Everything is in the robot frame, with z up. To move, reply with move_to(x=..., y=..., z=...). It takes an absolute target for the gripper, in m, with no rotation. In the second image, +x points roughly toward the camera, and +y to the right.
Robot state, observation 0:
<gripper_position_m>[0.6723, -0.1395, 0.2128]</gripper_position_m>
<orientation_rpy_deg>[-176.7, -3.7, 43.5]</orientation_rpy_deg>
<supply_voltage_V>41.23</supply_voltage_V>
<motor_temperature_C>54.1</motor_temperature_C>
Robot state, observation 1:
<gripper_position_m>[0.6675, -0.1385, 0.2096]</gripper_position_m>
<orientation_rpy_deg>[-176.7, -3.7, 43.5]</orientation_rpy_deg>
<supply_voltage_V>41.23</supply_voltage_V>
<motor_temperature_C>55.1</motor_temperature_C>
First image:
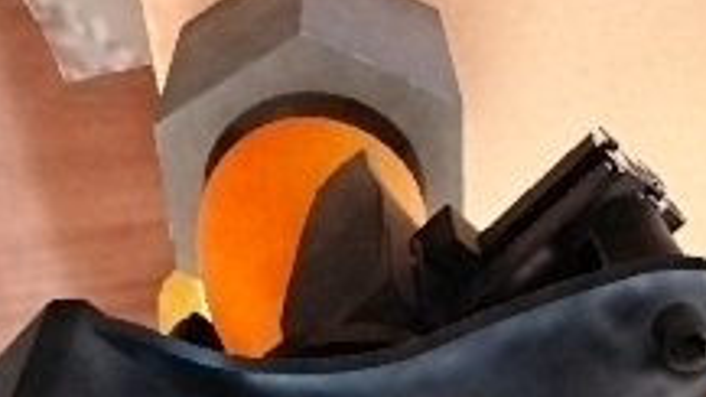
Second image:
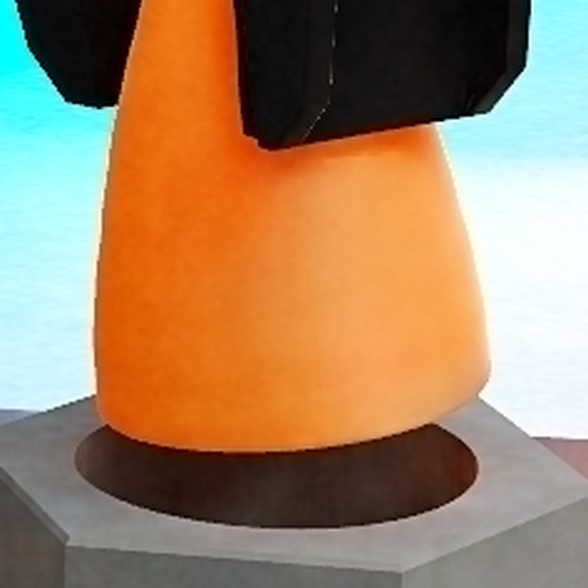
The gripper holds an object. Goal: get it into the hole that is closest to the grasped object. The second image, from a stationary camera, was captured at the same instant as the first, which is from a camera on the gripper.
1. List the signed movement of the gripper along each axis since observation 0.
[-0.0048, 0.0010, -0.0032]

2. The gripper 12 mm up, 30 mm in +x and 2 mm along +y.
move_to(x=0.6975, y=-0.1365, z=0.2216)
